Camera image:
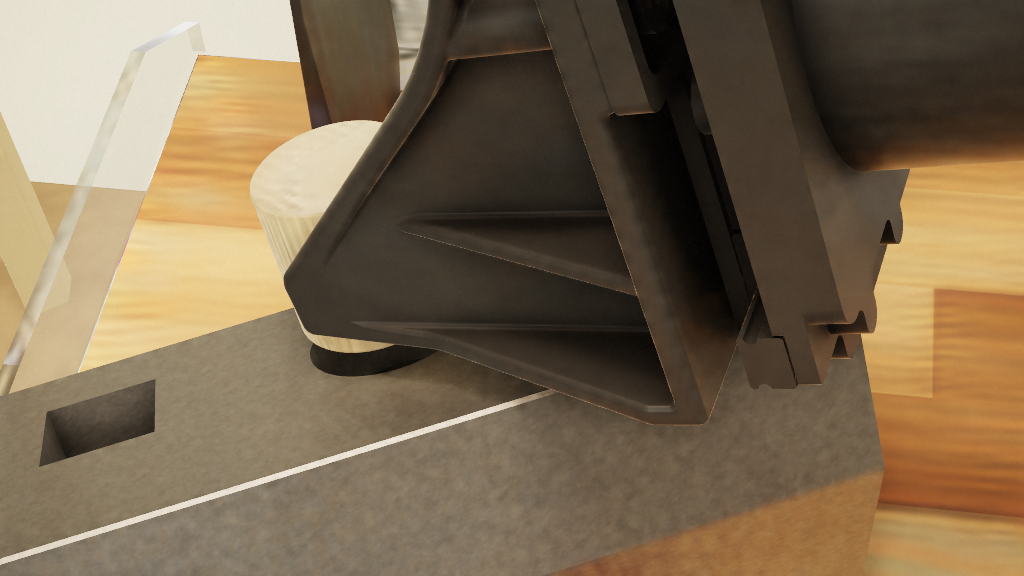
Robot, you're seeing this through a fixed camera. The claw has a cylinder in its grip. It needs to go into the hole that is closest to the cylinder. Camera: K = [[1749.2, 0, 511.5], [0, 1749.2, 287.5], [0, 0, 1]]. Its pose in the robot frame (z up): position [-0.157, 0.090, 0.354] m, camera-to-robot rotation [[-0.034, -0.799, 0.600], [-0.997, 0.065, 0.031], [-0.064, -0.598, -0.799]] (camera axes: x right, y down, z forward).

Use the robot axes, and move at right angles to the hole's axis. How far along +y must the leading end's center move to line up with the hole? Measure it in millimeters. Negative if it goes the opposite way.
-0.5
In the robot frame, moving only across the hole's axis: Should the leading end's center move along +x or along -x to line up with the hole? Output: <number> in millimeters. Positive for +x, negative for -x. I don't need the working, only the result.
-1.6
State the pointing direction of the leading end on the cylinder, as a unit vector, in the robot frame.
[-0.28, -0.16, -0.95]
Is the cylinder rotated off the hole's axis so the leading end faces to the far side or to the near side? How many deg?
10° to the far side
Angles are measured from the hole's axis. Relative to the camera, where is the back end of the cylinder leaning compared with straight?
Toward the camera
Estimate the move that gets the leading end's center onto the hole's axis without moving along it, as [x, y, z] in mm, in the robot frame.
[-1.6, -0.5, 0.9]
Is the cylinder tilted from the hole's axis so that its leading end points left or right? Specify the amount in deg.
2° right
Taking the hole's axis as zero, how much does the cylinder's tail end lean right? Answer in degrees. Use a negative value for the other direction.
-2
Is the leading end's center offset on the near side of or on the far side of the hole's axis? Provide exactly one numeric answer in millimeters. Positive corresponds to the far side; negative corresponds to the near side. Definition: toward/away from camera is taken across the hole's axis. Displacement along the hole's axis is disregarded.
1.9
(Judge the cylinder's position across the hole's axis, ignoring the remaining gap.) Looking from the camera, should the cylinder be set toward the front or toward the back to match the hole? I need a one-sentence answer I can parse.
It should be set toward the front.
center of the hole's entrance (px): (388, 333)
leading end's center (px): (377, 302)
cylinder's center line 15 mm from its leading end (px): (353, 235)
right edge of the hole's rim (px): (465, 309)
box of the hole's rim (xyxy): [310, 293, 466, 376]
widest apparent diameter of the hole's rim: 163 px
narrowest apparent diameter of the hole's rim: 71 px
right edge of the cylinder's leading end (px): (452, 277)
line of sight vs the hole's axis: 64°
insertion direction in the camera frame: [0.24, 0.87, 0.43]
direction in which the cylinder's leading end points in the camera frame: [0.23, 0.78, 0.58]
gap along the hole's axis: 5.4 mm
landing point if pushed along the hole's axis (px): (385, 329)
